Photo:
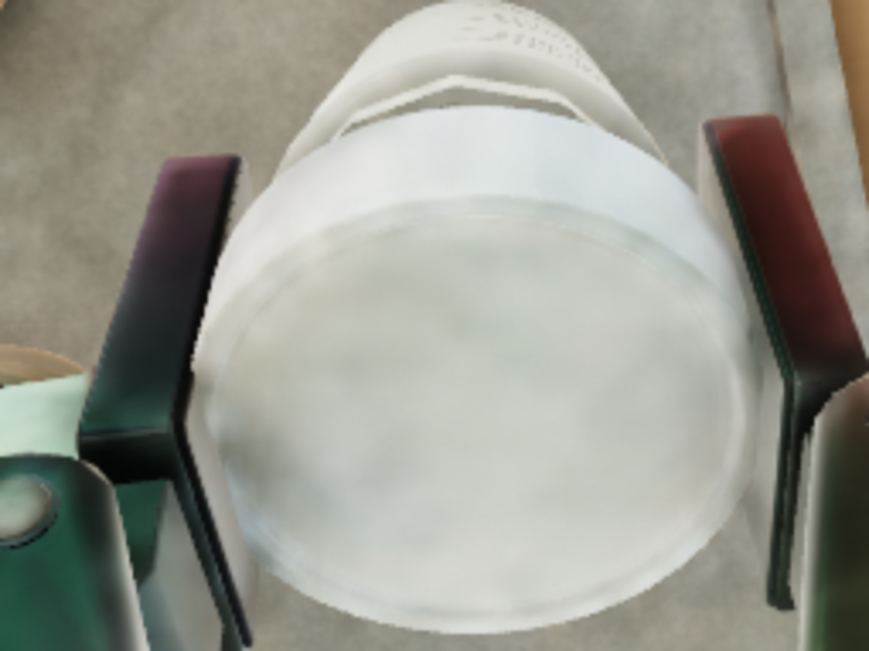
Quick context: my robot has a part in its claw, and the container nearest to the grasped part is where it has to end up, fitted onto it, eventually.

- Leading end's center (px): (478, 334)
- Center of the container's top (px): (473, 294)
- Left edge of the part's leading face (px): (209, 337)

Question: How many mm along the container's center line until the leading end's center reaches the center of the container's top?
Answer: Hard to tell from nearly end-on: probably 8 to 22 mm. A look from the side would help.
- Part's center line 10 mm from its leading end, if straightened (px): (480, 372)
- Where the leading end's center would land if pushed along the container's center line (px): (476, 298)

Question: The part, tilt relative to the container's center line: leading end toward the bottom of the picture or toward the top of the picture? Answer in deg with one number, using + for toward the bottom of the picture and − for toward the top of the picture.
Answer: -22

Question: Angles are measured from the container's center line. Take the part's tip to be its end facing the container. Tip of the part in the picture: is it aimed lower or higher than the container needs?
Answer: higher
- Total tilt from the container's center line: 22 degrees
